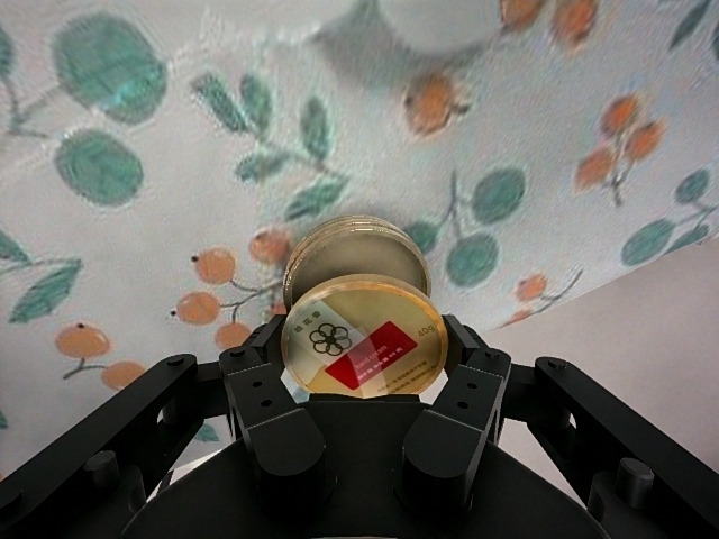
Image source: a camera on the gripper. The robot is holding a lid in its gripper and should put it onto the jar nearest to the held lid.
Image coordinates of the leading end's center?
[364, 343]
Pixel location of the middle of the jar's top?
[361, 299]
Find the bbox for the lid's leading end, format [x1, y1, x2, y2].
[284, 273, 445, 398]
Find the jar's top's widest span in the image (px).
149 px
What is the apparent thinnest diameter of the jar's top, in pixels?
125 px
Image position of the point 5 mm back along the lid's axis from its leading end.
[364, 351]
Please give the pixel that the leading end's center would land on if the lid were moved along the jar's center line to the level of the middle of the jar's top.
[359, 326]
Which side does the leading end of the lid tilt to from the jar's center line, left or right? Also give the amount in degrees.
Right, 11 degrees
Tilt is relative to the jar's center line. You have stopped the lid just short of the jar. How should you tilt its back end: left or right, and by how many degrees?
Right, 11°
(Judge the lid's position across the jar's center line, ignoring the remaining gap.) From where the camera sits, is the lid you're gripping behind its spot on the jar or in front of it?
Behind
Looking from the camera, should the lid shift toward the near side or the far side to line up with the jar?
Near side
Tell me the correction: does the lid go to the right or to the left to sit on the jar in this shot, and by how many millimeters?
To the right, 5.2 millimeters
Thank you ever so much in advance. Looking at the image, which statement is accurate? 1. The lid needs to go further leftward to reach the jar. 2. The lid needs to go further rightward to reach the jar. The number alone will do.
2
